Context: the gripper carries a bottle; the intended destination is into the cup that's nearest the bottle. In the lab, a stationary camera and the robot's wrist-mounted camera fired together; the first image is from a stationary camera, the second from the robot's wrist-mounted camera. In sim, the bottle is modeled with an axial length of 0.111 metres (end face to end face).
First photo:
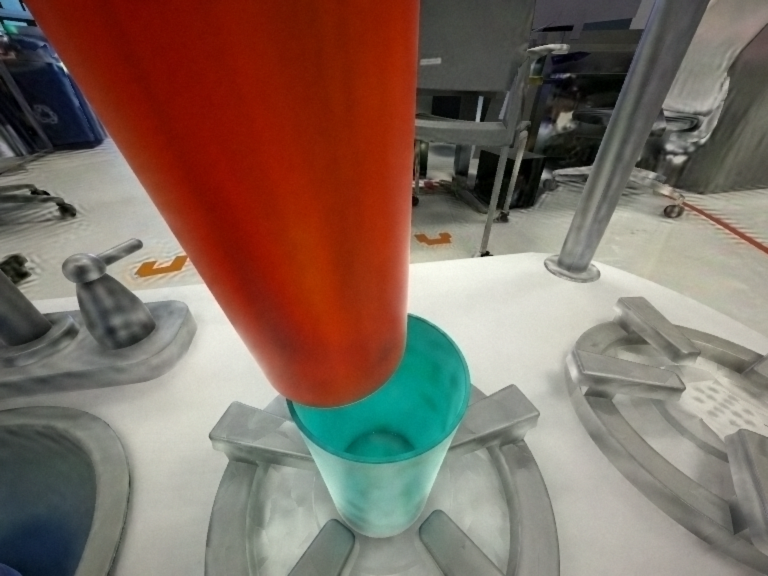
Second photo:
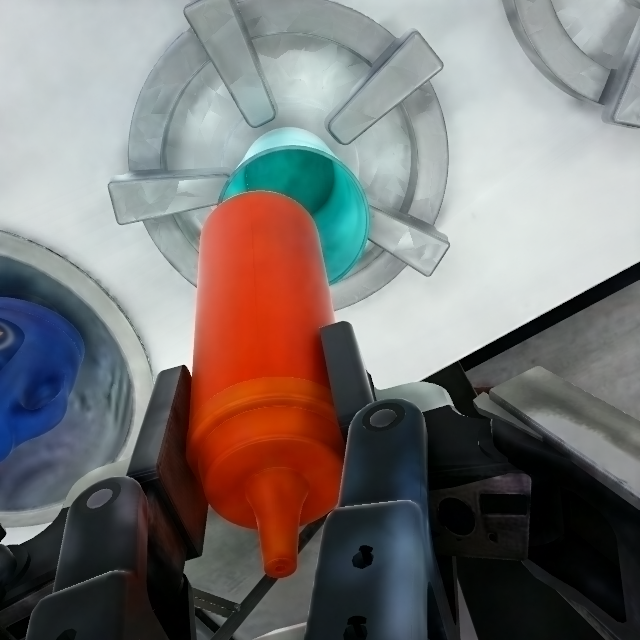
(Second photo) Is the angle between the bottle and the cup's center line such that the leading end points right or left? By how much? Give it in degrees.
Left, 3 degrees
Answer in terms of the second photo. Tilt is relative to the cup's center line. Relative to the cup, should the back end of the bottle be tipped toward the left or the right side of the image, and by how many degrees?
Toward the left side, 3 degrees
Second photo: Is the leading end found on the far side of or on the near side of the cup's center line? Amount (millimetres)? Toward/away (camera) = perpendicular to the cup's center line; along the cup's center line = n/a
Far side, 3.0 mm
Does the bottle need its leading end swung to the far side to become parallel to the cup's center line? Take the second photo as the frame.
Yes
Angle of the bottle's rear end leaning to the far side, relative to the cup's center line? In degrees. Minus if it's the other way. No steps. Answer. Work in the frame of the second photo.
+12
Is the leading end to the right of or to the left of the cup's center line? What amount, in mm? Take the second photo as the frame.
Left, 10.5 mm
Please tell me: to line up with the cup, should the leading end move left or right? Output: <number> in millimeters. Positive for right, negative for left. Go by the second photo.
+10.5
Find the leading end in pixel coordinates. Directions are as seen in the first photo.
(335, 338)
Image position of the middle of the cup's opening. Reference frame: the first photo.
(378, 367)
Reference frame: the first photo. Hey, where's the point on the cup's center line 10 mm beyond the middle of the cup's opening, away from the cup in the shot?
(377, 340)
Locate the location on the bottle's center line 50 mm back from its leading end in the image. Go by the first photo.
(278, 130)
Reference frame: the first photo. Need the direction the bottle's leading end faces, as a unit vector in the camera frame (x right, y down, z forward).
[0.02, 0.66, 0.75]
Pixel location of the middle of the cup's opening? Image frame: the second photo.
(293, 223)
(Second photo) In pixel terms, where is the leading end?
(259, 242)
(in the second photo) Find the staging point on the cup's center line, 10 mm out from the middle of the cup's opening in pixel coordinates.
(294, 233)
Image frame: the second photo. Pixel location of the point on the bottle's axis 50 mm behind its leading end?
(268, 347)
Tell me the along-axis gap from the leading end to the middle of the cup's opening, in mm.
9.7 mm
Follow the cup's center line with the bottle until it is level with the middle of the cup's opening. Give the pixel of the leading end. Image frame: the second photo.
(260, 233)
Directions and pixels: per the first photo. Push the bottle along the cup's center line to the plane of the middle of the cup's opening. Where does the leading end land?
(338, 364)
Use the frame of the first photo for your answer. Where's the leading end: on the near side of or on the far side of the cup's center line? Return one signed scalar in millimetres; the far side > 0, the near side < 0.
+2.4
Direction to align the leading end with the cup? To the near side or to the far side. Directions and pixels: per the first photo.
Near side
